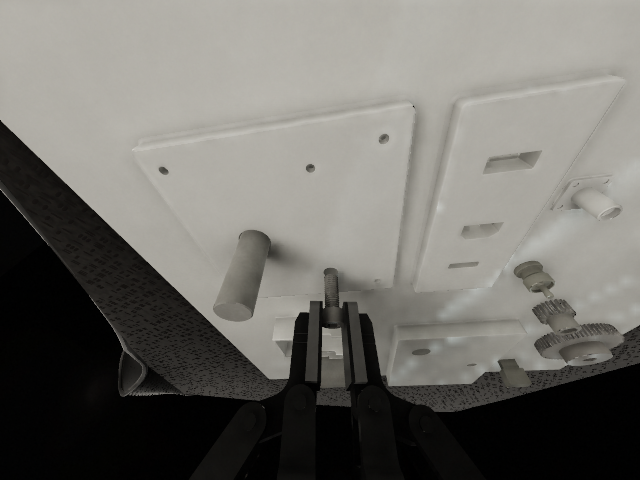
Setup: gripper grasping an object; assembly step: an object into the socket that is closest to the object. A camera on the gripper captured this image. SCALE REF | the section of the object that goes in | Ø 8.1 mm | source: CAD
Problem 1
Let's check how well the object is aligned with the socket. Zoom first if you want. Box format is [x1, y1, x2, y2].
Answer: [280, 240, 380, 340]
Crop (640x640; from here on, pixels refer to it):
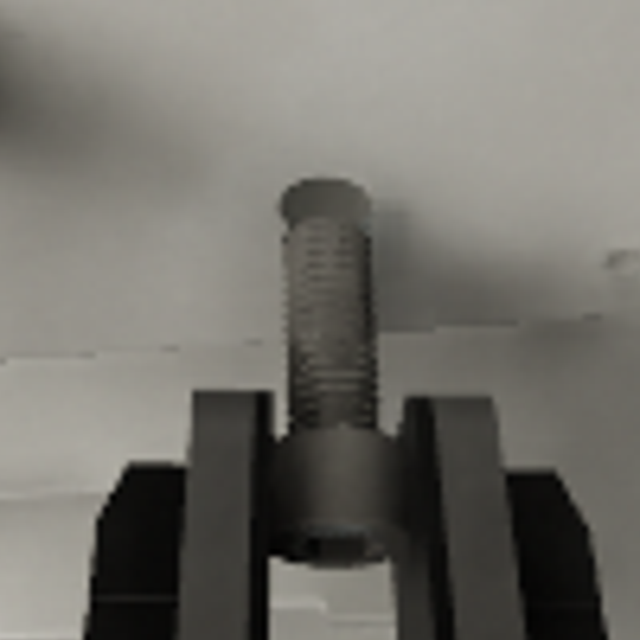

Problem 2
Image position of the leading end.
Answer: [326, 238]

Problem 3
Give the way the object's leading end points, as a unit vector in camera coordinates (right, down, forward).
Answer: [0.00, -0.80, 0.60]

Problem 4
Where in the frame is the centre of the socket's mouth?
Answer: [325, 207]

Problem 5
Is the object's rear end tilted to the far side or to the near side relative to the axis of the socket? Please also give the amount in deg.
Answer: Far side, 9°

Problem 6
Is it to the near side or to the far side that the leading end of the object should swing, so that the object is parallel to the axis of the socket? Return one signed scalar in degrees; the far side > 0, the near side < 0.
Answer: 9

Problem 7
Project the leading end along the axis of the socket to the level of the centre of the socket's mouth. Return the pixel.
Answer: [325, 194]

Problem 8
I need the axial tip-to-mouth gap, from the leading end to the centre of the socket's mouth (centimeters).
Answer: 0.5 cm

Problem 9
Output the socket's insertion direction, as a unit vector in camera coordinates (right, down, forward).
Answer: [0.01, -0.69, 0.72]

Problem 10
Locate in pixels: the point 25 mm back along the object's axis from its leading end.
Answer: [336, 507]

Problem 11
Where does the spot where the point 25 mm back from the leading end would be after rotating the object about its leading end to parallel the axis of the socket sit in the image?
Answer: [335, 487]

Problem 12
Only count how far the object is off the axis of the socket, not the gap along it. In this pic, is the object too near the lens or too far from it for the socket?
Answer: Too near

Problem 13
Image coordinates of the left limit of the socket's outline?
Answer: [279, 208]

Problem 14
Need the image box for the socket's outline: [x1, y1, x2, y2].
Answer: [279, 178, 371, 234]
